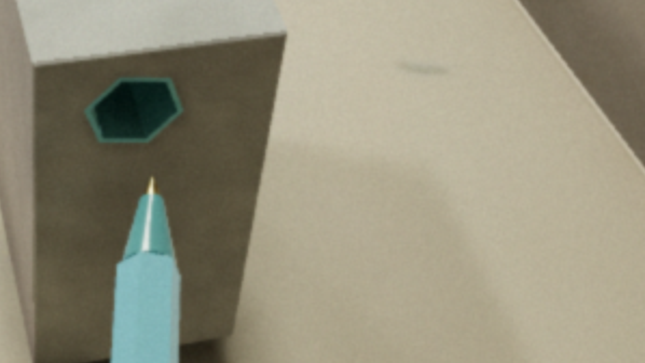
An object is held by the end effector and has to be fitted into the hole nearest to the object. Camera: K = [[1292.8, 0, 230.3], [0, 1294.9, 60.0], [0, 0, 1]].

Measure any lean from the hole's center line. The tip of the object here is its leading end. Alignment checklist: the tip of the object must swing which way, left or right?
left
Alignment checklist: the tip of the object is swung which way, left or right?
right
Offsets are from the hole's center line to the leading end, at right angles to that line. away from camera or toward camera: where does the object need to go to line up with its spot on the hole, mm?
away from camera, 5.0 mm
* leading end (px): [152, 178]
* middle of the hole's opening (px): [134, 110]
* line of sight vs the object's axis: 53°
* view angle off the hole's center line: 48°
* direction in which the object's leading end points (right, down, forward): [-0.01, -0.74, 0.68]
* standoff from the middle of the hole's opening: 16.5 mm
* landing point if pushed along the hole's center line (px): [124, 88]
